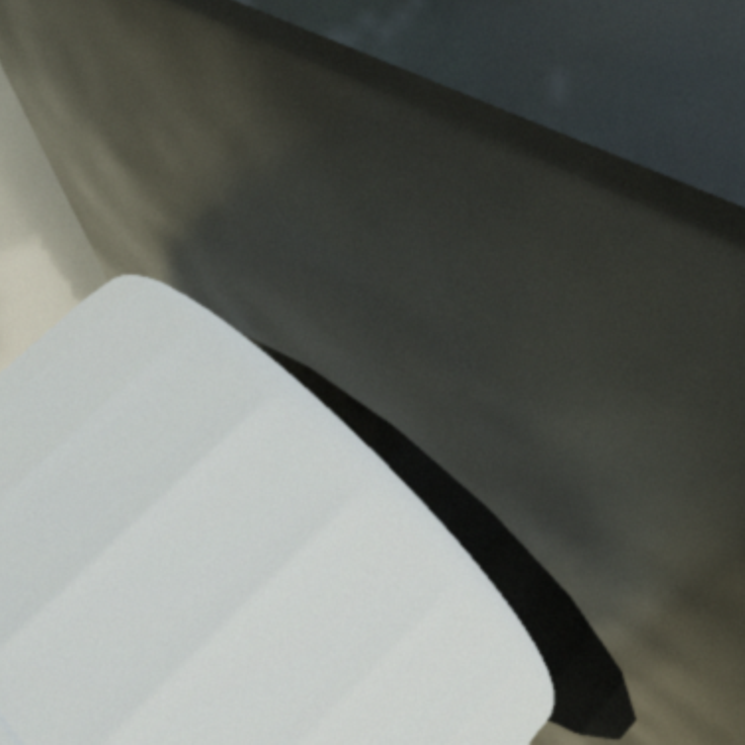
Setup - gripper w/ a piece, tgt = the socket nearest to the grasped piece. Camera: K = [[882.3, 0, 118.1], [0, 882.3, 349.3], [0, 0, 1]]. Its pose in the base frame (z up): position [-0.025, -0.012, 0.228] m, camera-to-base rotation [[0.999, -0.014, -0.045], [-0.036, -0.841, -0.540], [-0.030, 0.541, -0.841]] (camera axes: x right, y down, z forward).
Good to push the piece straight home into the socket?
No. Swing the piece's rear end 5° towards the camera, pivoting on its leading end. Move the piece 0.78 cm right and 1.19 cm away from the camera. Then guide it straight in.
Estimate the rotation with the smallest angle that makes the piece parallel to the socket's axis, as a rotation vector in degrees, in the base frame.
[-4, 3, -2]
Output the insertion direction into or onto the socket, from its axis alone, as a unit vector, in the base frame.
[0.72, 0.43, -0.54]
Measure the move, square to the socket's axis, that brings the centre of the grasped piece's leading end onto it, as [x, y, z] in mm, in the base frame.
[5.7, -12.8, -2.6]
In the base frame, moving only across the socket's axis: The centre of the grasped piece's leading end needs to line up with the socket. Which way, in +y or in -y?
-y
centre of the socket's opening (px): (372,527)
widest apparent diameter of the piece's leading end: 612 px
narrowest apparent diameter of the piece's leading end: 99 px
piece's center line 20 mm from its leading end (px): (173,614)
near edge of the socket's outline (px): (447,470)
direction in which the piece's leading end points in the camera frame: [0.73, -0.67, 0.10]
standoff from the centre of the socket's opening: 0.31 cm
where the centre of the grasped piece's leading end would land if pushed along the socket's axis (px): (336,455)
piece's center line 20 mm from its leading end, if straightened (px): (177,618)
